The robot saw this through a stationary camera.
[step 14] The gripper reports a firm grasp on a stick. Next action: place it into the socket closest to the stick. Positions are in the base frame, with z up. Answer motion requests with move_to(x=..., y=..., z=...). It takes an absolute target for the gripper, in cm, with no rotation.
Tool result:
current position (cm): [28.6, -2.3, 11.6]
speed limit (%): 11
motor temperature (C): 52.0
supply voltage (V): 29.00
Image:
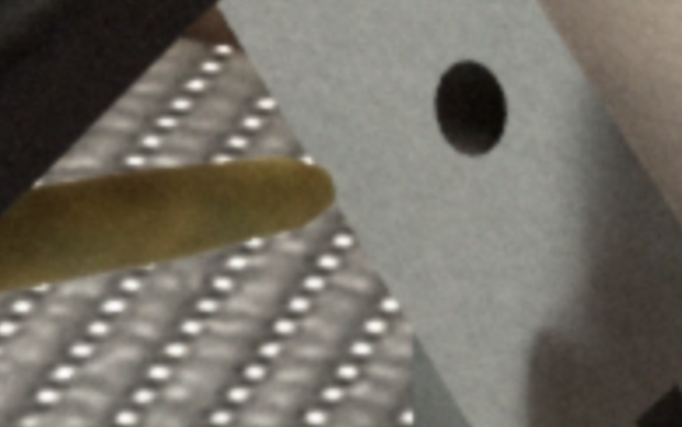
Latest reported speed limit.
11%
